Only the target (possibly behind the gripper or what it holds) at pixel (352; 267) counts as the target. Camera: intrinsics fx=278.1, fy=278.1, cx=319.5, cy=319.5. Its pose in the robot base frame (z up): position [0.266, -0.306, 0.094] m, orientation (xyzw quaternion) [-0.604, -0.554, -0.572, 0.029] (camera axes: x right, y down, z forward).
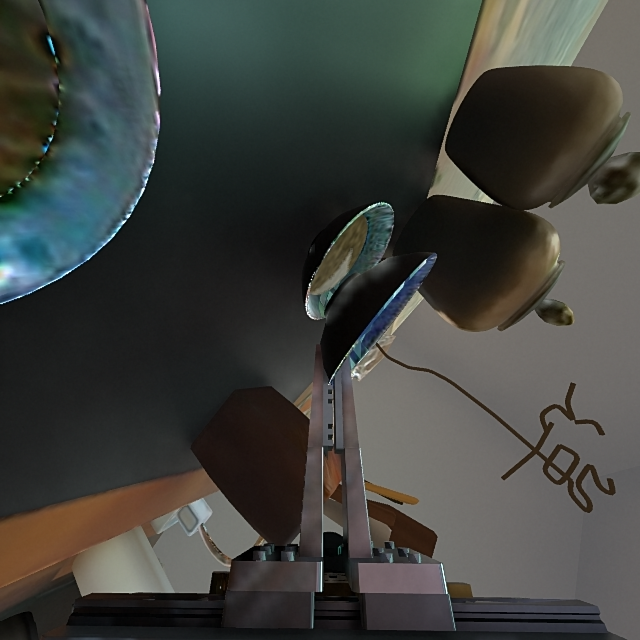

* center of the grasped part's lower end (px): x=341, y=295
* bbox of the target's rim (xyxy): [308, 207, 392, 317]
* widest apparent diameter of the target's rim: 130 px
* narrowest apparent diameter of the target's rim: 47 px
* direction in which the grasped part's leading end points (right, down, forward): [-0.75, -0.61, 0.27]
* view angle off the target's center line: 69°
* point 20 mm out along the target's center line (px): x=377, y=284
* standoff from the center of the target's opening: 0.016 m
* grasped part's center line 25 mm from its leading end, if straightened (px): x=378, y=323
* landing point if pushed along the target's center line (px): x=319, y=278

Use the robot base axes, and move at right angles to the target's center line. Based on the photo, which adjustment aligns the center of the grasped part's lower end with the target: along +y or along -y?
+y

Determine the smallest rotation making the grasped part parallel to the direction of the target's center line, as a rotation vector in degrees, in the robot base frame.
[3, -3, 0]

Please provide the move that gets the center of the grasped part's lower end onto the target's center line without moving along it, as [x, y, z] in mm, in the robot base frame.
[3.3, 34.8, 0.0]

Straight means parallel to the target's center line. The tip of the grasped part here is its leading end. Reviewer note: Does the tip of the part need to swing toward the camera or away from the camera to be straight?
The tip needs to swing 4° away from the camera.

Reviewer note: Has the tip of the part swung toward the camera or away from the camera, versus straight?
The tip has swung 4° toward the camera.

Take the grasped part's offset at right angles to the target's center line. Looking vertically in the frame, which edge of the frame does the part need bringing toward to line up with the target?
The top edge

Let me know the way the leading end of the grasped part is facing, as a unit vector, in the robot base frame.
[-0.05, -0.06, -1.00]

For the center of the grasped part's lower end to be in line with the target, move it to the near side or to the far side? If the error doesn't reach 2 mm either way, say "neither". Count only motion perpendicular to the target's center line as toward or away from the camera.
far side

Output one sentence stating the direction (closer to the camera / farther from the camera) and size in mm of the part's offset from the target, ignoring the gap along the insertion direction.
The part is 31 mm closer to the camera.
